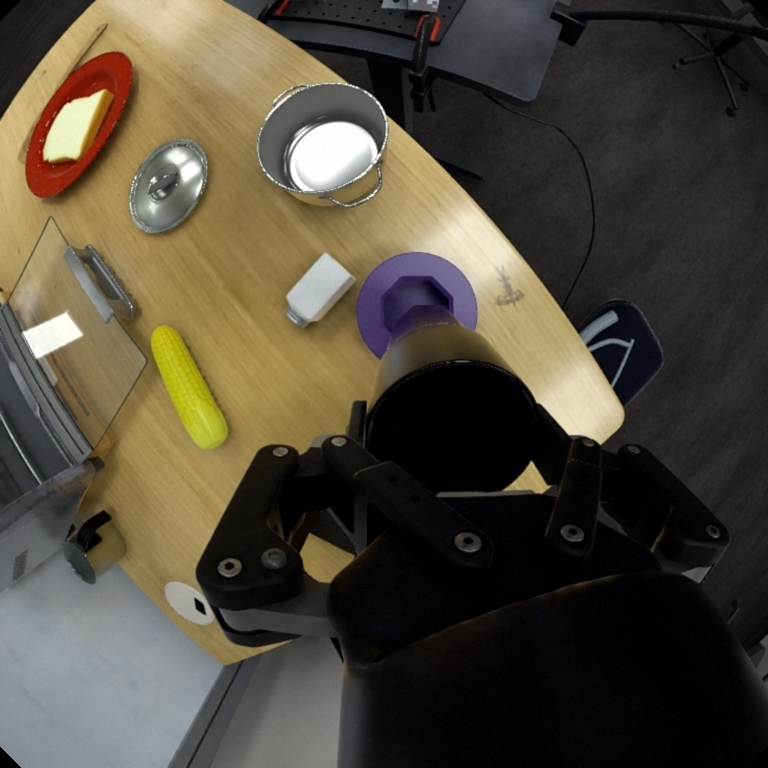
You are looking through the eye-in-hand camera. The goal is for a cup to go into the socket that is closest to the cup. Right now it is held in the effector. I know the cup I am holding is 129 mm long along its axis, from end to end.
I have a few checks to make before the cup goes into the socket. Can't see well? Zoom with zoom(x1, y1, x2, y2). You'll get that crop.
zoom(310, 250, 640, 580)
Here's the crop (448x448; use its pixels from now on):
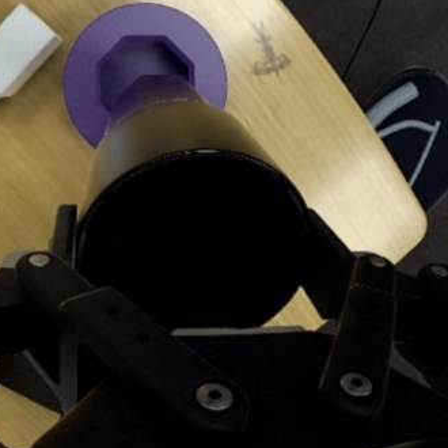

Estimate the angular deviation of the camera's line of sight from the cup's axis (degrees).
20°

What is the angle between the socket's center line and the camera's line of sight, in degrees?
2°

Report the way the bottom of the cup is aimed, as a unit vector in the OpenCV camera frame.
[0.02, -0.45, 0.89]

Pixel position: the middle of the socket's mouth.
(145, 84)

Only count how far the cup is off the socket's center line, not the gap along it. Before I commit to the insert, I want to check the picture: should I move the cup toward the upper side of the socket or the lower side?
Move it toward the upper side in the picture.

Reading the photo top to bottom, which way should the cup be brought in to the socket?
Toward the top

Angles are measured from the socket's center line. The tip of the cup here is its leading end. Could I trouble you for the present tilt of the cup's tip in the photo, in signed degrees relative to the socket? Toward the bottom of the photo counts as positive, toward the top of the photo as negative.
-17°

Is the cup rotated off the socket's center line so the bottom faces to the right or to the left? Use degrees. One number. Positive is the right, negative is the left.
-3

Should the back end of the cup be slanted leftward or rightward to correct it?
It should be slanted leftward.

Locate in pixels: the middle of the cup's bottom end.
(159, 119)

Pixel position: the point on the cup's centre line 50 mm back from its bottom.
(170, 157)

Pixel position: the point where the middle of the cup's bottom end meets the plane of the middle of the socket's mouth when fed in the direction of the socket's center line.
(157, 116)
